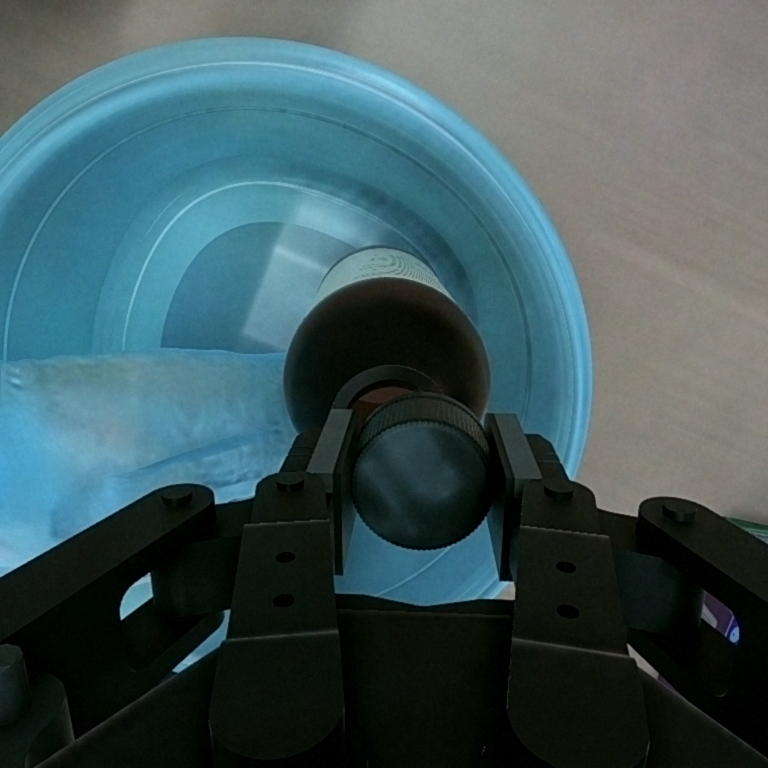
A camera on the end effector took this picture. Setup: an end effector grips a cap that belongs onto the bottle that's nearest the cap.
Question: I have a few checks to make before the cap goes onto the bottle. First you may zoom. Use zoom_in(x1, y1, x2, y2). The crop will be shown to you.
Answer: zoom_in(300, 280, 580, 560)
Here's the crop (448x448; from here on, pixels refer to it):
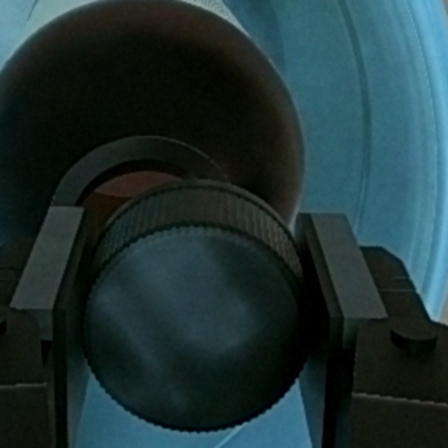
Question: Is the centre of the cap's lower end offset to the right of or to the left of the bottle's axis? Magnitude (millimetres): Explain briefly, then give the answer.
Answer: Leading end at (195, 280), bottle at (145, 231)
Gap along the axis ≈ 22.6 mm
Pushed straight on, it lands at (186, 226)
Its miss has a component of 41.3 px to the right
Scale that way ≈ 6.1 px/mm
Offset = 41.3 / 6.1 = 6.8 mm
So: 6.8 mm right
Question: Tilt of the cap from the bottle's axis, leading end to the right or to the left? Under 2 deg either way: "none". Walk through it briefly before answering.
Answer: Leading end at (195, 280)
10 mm back along its center line: (195, 309)
If it were straight, that would be at (201, 310)
The difference has a component of 5.4 px to the left
At about 7.44 px/mm, that's 5.4 / 7.44 = 0.7 mm
Its tail end leans asin(0.7 / 10) = 4° that way, so its leading end points to the right
So: Right
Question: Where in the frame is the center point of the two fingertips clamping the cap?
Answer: (194, 287)
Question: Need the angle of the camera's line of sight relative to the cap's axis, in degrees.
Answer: 23
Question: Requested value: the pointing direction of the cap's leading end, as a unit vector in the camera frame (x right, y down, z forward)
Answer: [0.06, -0.29, 0.96]
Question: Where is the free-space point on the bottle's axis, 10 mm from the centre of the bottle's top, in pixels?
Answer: (146, 254)
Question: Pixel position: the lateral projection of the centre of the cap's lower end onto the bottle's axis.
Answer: (148, 286)
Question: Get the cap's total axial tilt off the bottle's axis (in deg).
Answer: 4
